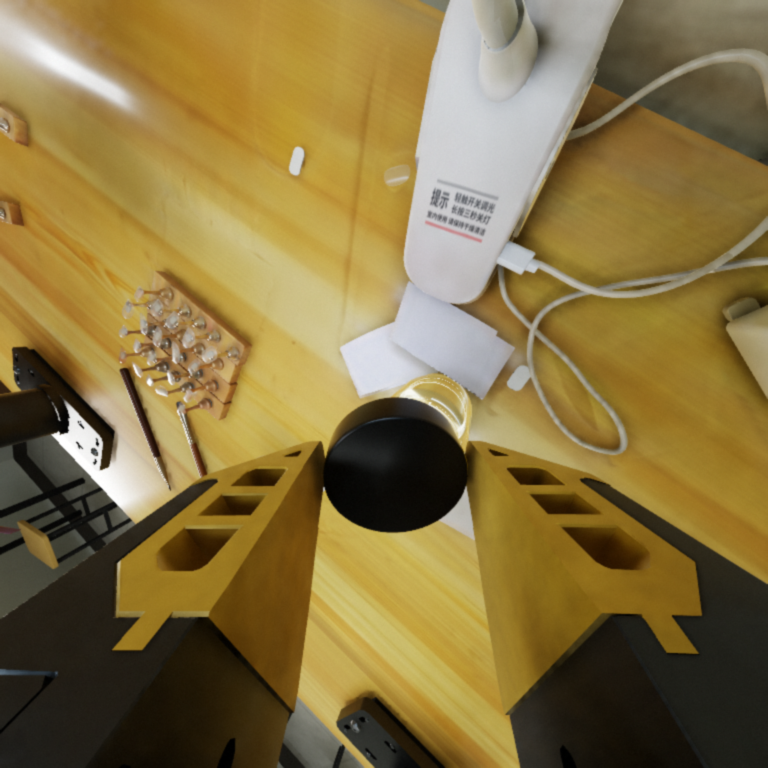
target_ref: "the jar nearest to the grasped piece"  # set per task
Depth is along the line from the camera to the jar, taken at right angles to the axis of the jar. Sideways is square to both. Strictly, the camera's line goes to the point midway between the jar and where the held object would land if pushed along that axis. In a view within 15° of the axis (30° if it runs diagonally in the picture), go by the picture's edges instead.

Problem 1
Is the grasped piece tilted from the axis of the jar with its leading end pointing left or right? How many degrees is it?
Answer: Left, 24°
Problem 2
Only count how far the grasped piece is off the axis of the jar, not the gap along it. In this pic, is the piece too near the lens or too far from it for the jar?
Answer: Too near
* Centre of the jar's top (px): (413, 445)
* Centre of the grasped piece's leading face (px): (393, 455)
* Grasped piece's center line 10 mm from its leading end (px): (395, 473)
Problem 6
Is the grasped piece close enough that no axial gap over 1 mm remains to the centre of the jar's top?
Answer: No
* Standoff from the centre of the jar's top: 27.7 mm
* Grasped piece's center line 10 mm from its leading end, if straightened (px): (384, 469)
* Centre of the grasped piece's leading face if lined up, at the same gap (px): (394, 477)
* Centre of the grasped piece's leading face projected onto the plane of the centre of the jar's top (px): (412, 426)
